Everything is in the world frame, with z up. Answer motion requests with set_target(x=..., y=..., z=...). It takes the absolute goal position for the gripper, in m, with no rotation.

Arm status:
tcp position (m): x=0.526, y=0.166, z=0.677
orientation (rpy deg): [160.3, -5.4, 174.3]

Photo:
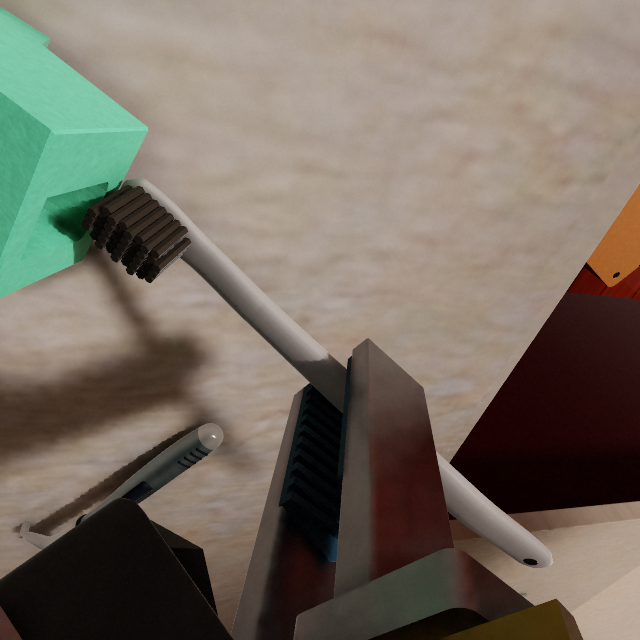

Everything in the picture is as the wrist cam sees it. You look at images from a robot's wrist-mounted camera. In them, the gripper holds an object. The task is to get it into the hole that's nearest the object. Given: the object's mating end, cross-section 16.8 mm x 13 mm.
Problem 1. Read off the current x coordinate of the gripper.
0.526
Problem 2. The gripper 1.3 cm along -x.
set_target(x=0.513, y=0.166, z=0.677)
